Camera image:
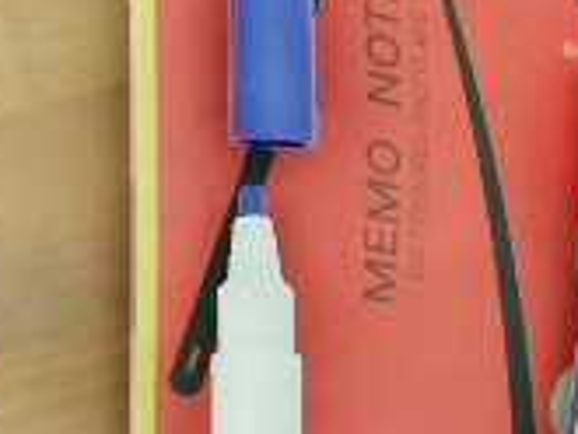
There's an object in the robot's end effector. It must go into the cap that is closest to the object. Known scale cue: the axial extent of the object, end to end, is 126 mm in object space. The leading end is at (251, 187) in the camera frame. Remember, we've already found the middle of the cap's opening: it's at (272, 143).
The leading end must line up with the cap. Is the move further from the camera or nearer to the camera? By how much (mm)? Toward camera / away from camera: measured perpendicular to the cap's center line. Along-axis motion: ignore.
Hard to tell from this view: somewhere between 1.0 mm nearer and 18.0 mm further. I'd look again from closer, or from another side.
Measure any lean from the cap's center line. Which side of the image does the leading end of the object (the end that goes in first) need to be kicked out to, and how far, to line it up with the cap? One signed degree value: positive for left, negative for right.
-3°
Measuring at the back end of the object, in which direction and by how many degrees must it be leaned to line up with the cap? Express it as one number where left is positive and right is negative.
+3°
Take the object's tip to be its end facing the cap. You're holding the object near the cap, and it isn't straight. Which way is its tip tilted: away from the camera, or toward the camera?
away
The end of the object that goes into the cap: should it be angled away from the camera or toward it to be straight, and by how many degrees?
Toward the camera, 14°
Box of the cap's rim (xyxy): [237, 138, 307, 148]
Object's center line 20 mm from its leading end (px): (255, 301)
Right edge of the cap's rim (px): (307, 145)
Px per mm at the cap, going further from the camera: 0.8
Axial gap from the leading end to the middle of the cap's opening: 9.2 mm
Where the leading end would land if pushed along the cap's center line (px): (251, 135)
